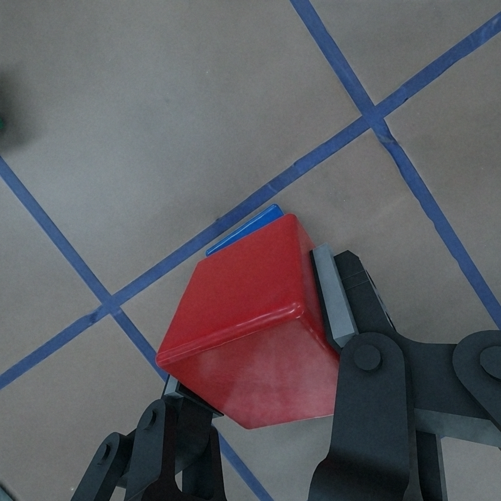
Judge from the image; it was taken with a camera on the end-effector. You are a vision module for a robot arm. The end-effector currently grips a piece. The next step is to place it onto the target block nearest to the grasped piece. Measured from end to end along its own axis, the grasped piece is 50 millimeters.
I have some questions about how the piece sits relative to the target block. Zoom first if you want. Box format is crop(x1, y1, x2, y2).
crop(130, 190, 410, 470)
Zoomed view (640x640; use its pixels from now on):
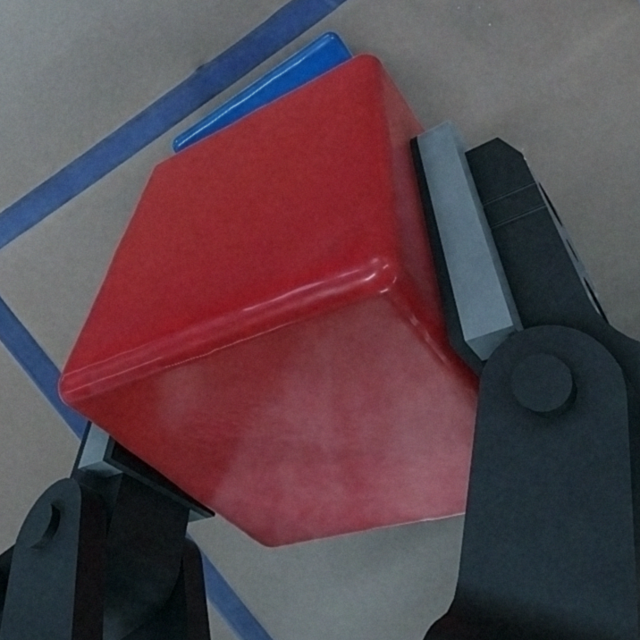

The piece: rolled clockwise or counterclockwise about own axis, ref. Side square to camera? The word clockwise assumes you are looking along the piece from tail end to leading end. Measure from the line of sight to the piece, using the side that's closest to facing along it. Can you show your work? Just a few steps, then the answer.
Across its leading end, its midline runs from (225, 241) to (436, 147)
Square to the camera, that would run from (201, 191) to (447, 205)
So it's rolled about 34° counterclockwise
=> counterclockwise

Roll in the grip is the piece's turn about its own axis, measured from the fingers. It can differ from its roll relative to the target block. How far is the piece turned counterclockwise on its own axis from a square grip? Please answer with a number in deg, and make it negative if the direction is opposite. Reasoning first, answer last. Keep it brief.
Across its leading end, its midline runs from (225, 241) to (436, 147)
Square in the fingers, that would run from (227, 243) to (434, 144)
So it's rolled about 2° clockwise
=> -2

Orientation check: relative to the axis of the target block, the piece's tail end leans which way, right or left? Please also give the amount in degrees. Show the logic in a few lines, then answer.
Leading end at (322, 198)
30 mm back along its center line: (316, 323)
If it were straight, that would be at (332, 246)
The difference has a component of 13.8 px left
At about 6.63 px/mm, that's 13.8 / 6.63 = 2.1 mm
Its tail end leans asin(2.1 / 30) = 4° that way, so its leading end points right
=> left, 4 degrees

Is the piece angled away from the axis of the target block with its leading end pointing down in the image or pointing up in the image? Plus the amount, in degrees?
up, 27 degrees

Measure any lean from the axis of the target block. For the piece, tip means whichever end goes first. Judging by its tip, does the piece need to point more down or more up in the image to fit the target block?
down

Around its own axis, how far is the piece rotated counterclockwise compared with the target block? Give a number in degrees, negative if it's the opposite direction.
-2

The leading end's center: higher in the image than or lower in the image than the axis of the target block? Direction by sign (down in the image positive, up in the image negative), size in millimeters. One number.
0.1

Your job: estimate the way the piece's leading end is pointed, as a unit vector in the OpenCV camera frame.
[0.10, -0.56, 0.82]

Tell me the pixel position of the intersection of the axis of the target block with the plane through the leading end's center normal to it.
(310, 197)

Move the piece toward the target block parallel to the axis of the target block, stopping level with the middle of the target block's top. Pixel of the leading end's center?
(317, 172)

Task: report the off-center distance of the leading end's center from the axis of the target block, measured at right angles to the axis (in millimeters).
2.4 mm
